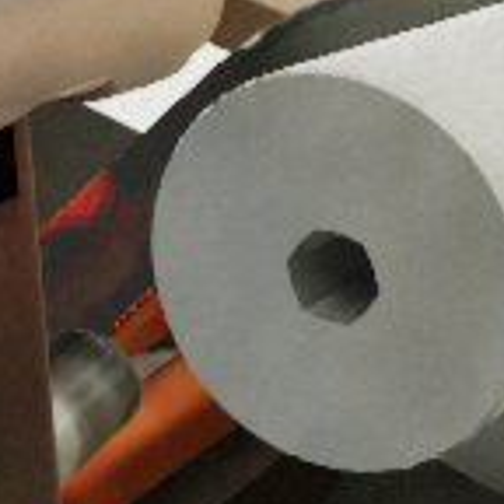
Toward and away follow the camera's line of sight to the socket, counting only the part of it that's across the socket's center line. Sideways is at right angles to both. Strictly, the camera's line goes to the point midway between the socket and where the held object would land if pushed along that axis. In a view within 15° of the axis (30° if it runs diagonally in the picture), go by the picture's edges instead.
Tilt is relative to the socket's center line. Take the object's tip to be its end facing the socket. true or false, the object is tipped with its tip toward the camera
true
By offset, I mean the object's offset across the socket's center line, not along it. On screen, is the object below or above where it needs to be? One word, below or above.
above
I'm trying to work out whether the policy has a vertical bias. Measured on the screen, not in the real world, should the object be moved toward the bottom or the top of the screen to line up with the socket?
Bottom
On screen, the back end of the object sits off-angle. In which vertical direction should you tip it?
Up
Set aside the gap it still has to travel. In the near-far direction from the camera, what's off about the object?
It's too near the camera.
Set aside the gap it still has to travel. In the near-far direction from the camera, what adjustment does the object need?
Move it farther from the camera.
